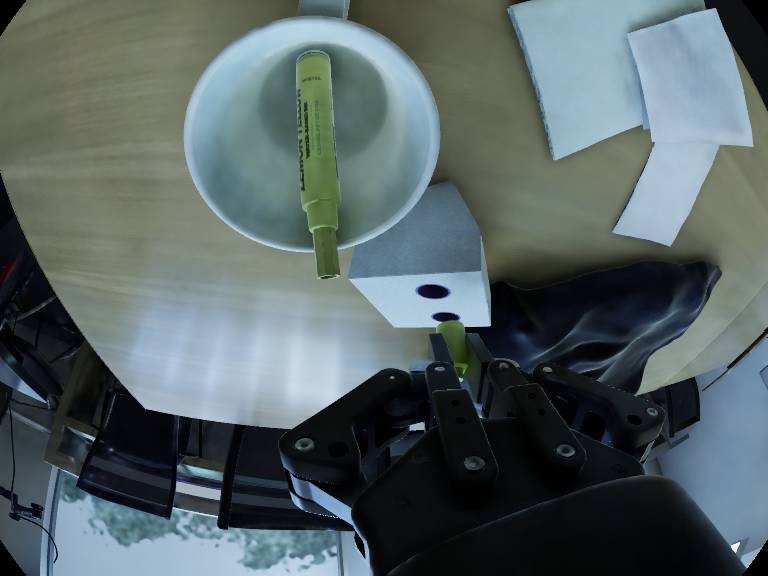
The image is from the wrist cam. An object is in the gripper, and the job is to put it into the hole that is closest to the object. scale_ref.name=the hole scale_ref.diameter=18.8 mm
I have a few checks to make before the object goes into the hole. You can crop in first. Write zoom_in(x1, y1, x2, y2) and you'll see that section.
zoom_in(380, 260, 510, 390)
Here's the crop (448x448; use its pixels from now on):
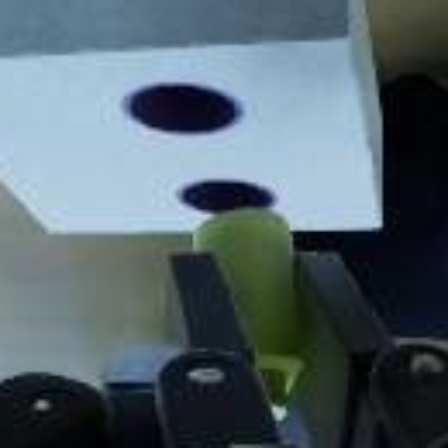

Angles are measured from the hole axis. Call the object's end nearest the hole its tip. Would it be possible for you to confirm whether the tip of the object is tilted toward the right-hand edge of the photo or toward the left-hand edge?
It is tilted toward the left-hand edge.

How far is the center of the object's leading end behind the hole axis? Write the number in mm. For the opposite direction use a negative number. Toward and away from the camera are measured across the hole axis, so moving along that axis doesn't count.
-1

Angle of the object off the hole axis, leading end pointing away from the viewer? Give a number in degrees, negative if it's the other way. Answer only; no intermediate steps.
10

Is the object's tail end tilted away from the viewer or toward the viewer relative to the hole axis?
toward
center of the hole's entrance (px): (182, 110)
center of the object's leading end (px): (242, 232)
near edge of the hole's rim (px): (182, 85)
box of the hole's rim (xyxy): [128, 85, 236, 133]
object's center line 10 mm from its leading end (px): (247, 286)
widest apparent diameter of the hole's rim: 108 px
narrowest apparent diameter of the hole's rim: 47 px
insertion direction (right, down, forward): [0.13, -0.89, 0.43]
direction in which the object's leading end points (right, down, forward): [0.03, -0.80, 0.60]
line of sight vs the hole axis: 64 deg
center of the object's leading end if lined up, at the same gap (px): (173, 230)
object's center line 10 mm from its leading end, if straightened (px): (238, 290)
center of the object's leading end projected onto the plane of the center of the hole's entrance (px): (248, 111)
